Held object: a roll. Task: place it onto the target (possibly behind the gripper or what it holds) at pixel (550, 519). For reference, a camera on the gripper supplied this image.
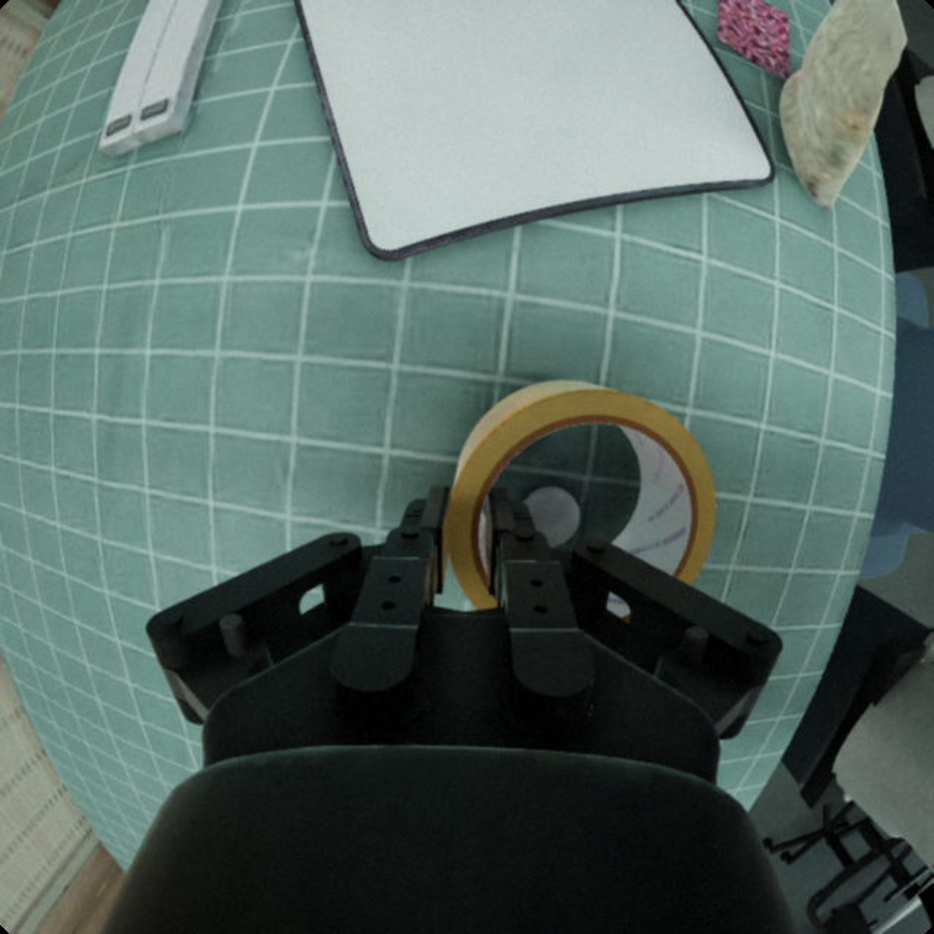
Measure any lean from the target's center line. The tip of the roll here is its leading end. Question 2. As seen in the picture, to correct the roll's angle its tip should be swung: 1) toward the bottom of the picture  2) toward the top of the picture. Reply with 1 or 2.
1
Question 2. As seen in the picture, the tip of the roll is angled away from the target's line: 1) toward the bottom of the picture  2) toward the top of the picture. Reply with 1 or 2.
2
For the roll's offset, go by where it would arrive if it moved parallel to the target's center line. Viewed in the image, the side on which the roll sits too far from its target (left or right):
Right
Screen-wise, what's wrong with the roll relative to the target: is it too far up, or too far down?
It's too far up on the screen.
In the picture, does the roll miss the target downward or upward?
It misses upward in the picture.
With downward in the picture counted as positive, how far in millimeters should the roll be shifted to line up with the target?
+15.3 mm
